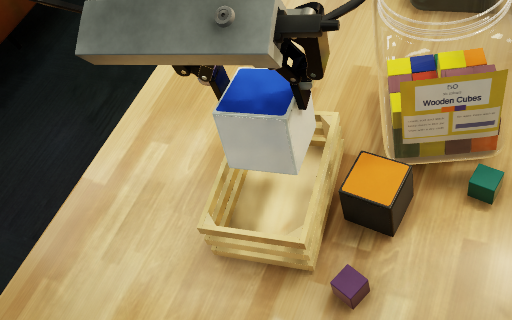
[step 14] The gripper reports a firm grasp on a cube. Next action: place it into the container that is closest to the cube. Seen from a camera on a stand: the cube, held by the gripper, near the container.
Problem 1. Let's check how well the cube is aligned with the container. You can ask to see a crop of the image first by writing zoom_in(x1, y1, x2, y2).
zoom_in(170, 40, 400, 270)
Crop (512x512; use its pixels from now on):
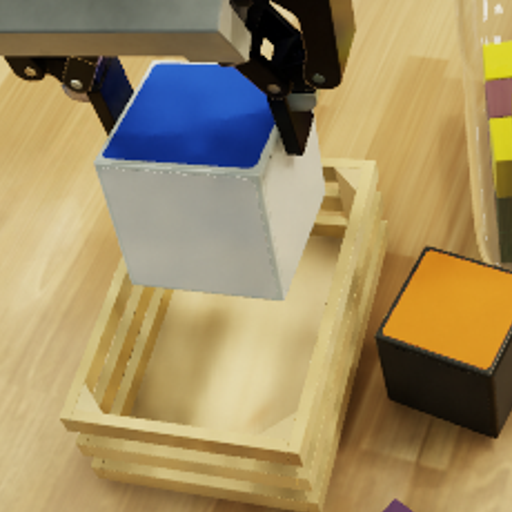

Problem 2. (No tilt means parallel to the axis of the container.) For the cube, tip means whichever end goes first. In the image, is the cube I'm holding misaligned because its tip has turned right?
No

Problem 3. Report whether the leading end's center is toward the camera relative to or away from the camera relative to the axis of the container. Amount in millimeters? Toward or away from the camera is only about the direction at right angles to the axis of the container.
Away, 7.6 mm

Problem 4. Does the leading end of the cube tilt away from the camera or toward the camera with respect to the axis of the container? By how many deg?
Toward, 8°

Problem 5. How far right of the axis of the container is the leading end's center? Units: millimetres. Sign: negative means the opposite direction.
+9.9

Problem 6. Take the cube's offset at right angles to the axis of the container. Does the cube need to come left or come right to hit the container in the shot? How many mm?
Left, 9.9 mm

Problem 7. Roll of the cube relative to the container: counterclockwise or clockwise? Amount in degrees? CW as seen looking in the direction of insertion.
0°

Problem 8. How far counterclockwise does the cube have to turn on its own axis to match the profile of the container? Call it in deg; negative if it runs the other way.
0

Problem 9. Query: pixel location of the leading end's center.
(230, 238)

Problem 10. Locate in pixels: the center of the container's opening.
(223, 283)

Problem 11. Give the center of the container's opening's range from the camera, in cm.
55.0 cm

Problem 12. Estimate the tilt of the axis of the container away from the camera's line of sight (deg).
38°

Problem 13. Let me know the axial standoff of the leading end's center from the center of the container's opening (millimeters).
19.5 mm

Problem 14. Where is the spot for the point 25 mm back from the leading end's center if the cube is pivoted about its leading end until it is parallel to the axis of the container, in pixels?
(218, 203)

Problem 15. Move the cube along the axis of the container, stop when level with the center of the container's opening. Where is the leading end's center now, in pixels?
(239, 264)
